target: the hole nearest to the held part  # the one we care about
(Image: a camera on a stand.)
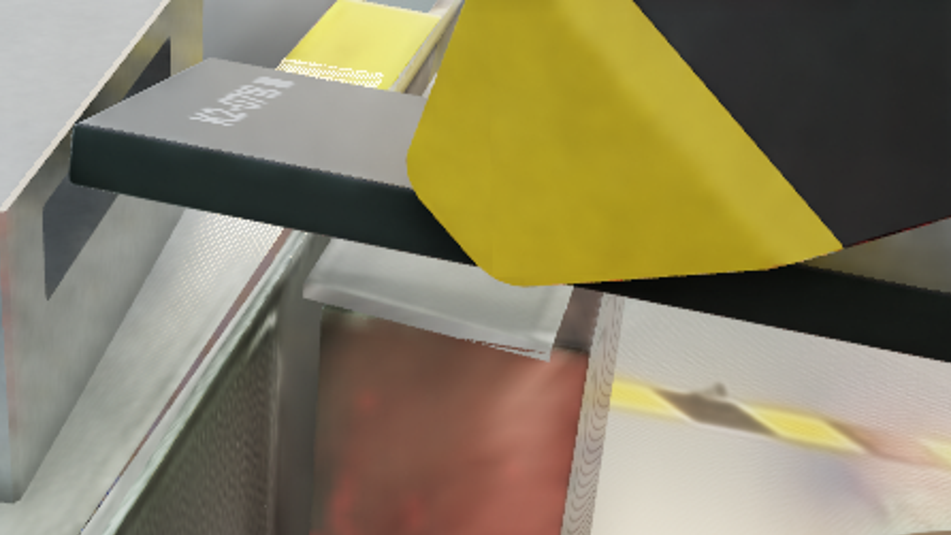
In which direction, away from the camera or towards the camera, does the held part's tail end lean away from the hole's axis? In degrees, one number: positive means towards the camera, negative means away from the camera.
3
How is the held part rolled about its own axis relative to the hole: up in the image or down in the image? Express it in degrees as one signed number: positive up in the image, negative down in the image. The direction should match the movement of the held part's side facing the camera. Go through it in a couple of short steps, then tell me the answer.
Across its leading end, its midline runs from [140, 141] to [146, 85]
Matched to the hole, that would run from [142, 140] to [144, 87]
So it's rolled about 12° up in the image
=> 12
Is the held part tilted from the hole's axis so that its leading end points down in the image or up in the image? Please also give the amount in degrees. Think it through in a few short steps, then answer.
Leading end at [143, 114]
50 mm back along its center line: [603, 202]
If it were straight, that would be at [610, 166]
The difference has a component of 36.8 px down in the image
At about 9.8 px/mm, that's 36.8 / 9.8 = 3.8 mm
Its tail end leans asin(3.8 / 50) = 4° that way, so its leading end points up in the image
=> up, 4°
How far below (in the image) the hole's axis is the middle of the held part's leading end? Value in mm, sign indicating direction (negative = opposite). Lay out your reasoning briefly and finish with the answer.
Leading end at [143, 114], hole at [113, 156]
Gap along the axis ≈ 3.1 mm
Pushed straight in, it lands at [115, 110]
Its miss has a component of 45.9 px up in the image
Scale that way ≈ 9.27 px/mm
Offset = 45.9 / 9.27 = 5.0 mm
=> -5.0
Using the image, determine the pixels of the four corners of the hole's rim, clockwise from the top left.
[170, 34], [170, 116], [45, 304], [41, 207]
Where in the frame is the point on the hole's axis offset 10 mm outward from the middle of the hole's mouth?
[202, 167]
